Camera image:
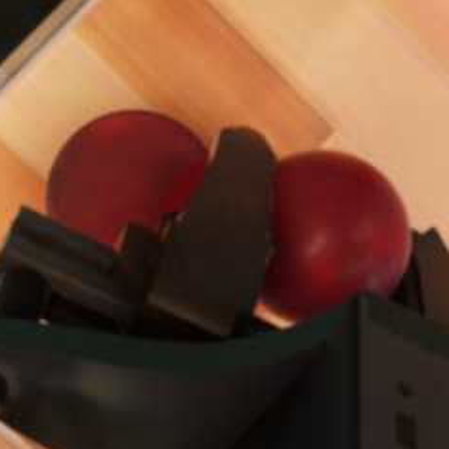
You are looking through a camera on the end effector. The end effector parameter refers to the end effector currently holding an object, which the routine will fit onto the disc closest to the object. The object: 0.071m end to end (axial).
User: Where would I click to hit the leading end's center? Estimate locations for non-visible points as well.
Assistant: (237, 236)
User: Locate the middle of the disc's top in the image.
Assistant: (137, 199)
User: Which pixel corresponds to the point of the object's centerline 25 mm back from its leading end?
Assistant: (270, 237)
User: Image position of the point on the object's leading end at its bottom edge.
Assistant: (237, 321)
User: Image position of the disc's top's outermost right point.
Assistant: (225, 199)
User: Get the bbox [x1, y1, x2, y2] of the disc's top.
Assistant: [46, 109, 224, 287]
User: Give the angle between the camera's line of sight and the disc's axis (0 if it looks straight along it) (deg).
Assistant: 10
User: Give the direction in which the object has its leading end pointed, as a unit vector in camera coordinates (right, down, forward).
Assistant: [-0.23, -0.02, 0.97]
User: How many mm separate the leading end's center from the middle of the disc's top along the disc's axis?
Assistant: Unclear when looking along the axis: roughly 0 to 7 mm. A look from the side would settle it.
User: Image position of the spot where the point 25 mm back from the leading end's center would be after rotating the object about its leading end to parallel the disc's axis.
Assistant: (270, 237)
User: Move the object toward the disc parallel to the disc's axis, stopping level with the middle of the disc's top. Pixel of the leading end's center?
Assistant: (236, 236)
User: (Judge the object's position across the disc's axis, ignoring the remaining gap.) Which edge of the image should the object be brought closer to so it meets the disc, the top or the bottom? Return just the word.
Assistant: top
